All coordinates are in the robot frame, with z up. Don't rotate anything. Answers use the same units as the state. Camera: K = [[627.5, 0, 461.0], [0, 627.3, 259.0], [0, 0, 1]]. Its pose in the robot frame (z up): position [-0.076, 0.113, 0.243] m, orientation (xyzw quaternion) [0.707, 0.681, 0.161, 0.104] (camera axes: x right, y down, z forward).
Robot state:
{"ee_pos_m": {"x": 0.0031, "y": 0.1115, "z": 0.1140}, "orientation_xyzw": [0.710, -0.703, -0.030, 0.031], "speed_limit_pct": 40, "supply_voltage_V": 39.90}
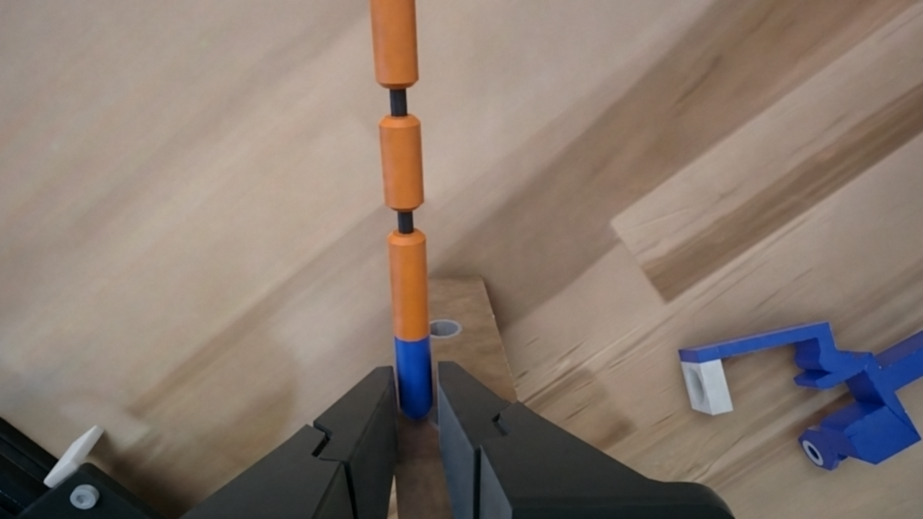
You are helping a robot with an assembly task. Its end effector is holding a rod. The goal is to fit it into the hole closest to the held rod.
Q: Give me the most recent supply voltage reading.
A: 39.90 V

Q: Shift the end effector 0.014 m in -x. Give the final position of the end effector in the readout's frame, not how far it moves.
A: {"x": -0.0109, "y": 0.1115, "z": 0.1140}

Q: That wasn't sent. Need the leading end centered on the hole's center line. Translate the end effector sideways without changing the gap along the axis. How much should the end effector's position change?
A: {"x": 0.0000, "y": 0.0086, "z": 0.0001}
